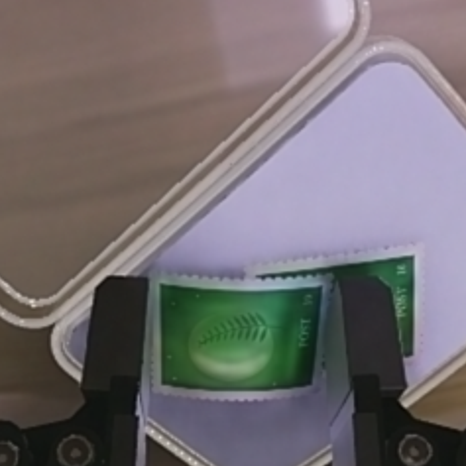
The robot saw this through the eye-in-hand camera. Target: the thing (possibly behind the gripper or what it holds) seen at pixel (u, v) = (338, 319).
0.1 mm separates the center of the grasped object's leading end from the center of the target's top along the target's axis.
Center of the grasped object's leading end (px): (238,335)
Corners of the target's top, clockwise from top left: (242,264), (425,242), (422,364), (255,386)
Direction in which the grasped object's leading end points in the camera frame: [0.02, -0.26, 0.97]
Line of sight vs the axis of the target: 34°
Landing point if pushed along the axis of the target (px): (238,335)

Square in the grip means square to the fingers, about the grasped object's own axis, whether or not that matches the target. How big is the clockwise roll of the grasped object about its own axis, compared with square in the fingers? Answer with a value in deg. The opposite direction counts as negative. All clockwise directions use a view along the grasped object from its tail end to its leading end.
0

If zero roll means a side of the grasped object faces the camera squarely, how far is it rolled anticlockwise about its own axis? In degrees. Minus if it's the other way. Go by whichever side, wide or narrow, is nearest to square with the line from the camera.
-4

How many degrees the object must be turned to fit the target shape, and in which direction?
8° counterclockwise

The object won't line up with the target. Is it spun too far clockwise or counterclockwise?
It's spun 8° too far clockwise.

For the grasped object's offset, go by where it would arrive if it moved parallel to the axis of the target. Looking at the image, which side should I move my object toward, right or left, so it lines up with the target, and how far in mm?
Right, 17 mm

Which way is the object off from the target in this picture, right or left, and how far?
Left, 17 mm
